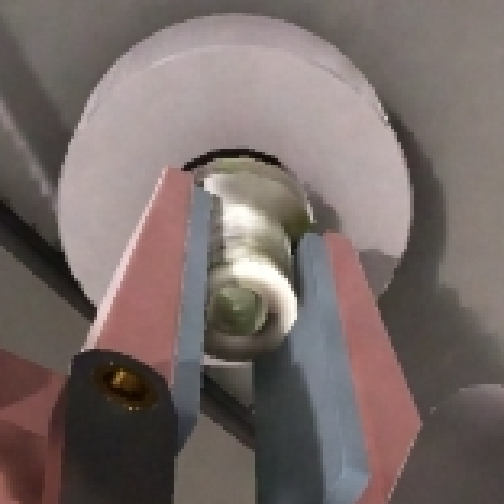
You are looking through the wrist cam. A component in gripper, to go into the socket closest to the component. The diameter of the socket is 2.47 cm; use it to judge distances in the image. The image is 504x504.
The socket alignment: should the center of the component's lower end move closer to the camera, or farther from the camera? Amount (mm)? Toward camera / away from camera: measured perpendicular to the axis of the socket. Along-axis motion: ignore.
farther, 2.1 mm

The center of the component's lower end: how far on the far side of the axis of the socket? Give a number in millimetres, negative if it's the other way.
-2.1
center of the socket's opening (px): (234,217)
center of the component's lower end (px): (236,227)
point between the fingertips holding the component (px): (231,269)
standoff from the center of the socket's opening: 8.9 mm
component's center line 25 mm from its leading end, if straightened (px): (239,301)
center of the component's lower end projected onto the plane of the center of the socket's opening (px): (236,205)
